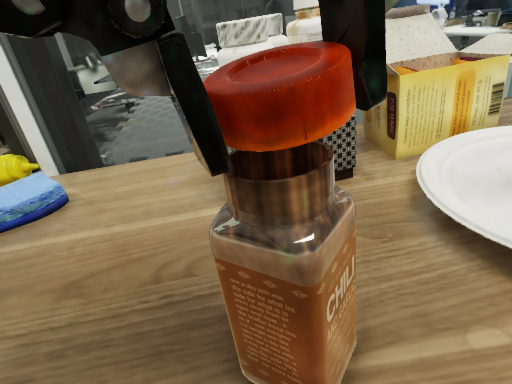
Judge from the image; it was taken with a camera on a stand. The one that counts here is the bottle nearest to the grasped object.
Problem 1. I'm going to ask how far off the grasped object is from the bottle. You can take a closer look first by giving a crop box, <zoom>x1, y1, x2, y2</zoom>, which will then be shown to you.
<zoom>200, 40, 450, 290</zoom>
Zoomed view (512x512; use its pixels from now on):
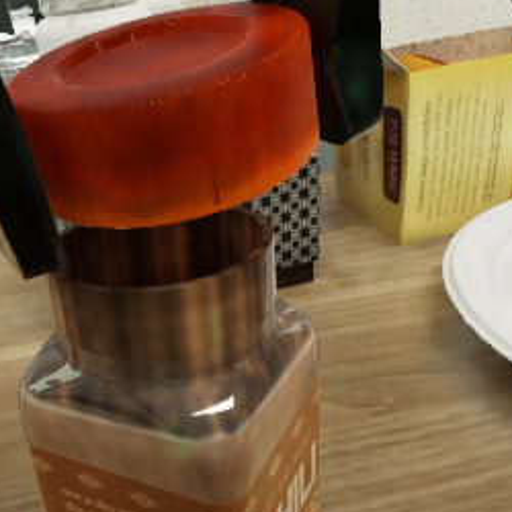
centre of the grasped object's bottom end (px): (170, 154)
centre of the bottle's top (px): (155, 239)
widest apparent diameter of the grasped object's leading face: 291 px
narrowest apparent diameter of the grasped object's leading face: 117 px
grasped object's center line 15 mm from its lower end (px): (151, 57)
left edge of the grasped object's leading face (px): (33, 184)
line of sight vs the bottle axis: 68°
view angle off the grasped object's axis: 67°
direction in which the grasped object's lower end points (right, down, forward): [0.23, 0.79, 0.56]
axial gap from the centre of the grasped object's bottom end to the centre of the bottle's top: 12.6 mm
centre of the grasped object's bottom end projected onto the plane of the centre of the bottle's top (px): (178, 230)
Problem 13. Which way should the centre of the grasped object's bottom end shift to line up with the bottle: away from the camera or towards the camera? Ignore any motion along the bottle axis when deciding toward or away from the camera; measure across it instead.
towards
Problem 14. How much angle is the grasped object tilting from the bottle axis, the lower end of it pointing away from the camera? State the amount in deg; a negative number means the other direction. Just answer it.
7
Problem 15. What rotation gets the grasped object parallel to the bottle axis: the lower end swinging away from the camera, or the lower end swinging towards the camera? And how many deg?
towards, 7°
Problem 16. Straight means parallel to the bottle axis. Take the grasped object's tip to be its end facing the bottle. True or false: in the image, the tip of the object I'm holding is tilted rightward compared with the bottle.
True
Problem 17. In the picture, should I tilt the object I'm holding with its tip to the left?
Yes
